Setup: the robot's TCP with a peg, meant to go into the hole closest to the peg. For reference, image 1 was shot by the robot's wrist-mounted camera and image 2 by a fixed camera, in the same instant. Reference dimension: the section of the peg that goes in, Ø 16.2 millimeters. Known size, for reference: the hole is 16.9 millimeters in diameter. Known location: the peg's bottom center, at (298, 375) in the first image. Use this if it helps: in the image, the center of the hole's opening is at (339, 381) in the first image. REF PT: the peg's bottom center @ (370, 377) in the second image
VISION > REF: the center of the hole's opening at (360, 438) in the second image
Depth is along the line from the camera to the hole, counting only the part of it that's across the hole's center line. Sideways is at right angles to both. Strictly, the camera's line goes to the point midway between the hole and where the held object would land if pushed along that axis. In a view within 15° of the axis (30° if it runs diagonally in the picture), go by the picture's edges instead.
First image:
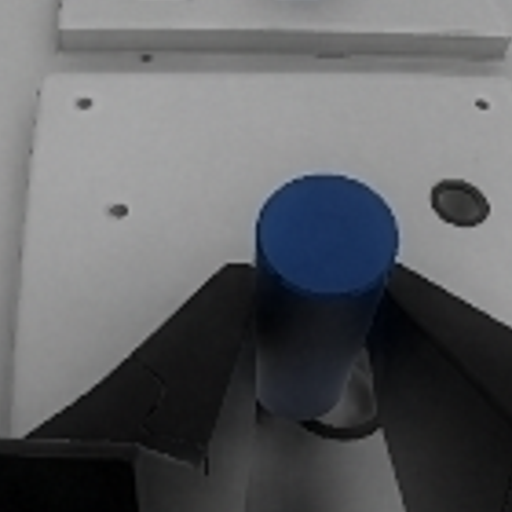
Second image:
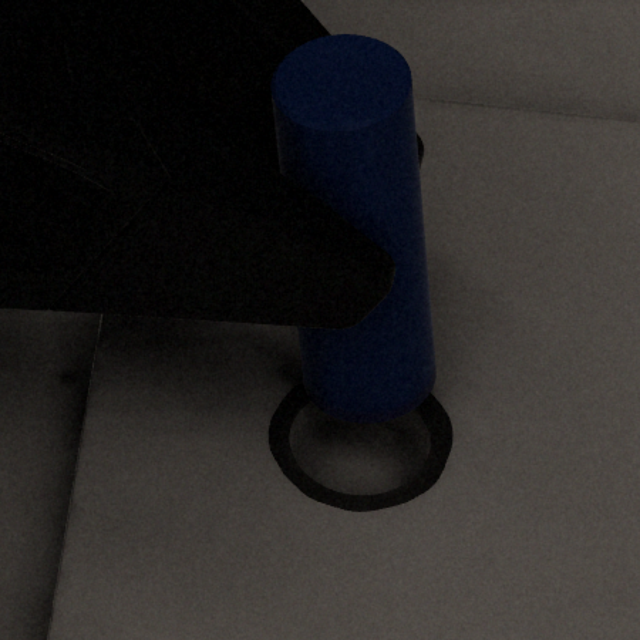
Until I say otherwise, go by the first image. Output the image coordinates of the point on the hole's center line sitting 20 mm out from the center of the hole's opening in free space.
(364, 322)
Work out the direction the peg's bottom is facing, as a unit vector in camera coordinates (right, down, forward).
[-0.02, 0.57, 0.82]
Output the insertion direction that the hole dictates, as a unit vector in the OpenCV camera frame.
[-0.10, 0.68, 0.73]
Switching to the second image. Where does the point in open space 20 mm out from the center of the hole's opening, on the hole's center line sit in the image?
(368, 335)
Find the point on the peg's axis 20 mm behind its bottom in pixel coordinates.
(358, 260)
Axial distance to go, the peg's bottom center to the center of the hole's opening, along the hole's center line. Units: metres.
0.0025 m
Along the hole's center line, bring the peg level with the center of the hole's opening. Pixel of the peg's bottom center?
(368, 390)
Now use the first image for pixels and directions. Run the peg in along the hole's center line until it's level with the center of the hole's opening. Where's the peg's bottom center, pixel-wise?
(296, 382)
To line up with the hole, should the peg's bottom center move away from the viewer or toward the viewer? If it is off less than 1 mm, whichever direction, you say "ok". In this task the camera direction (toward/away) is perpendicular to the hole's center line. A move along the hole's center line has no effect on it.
Away
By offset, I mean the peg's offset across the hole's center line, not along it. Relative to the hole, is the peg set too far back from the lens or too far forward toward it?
Too far forward toward the lens, 2.9 mm.
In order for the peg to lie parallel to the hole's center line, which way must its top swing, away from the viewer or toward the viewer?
Away
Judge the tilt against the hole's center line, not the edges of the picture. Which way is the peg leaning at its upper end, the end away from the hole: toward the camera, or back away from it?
Toward the camera
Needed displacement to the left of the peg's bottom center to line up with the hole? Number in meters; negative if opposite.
-0.0068
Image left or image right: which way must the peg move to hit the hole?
Image right
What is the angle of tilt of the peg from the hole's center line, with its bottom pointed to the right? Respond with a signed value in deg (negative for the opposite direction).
1
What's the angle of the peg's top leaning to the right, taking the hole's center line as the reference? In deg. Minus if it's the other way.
-1
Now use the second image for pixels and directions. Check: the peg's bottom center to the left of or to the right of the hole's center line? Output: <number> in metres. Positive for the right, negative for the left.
0.0006
